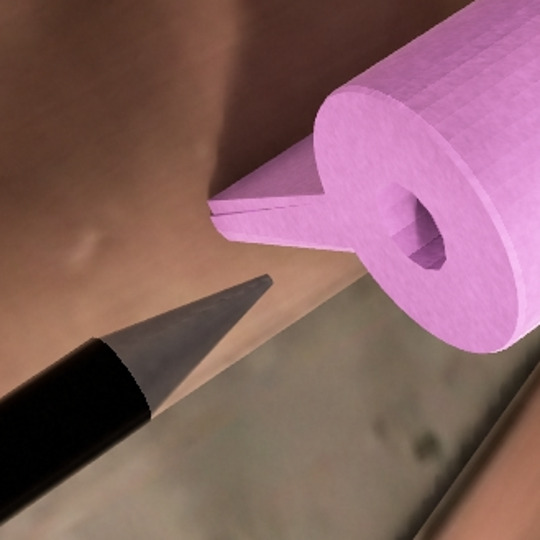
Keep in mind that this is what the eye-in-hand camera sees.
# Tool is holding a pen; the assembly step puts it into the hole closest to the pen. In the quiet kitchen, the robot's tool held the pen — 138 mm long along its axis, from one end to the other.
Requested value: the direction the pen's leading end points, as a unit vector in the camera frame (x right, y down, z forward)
[0.80, -0.54, 0.25]

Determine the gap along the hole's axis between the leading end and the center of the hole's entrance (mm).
17.0

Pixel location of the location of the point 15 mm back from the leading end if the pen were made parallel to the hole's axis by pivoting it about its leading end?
[110, 385]

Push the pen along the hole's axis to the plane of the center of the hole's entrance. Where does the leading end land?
[436, 166]

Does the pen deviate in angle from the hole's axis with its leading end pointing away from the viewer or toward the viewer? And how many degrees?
0.7° toward

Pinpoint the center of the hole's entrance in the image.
[410, 226]

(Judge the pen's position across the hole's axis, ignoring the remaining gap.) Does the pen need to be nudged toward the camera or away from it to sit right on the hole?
Away from it

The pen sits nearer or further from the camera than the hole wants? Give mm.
Nearer, 10.0 mm.

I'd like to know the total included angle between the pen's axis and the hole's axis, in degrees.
0.7
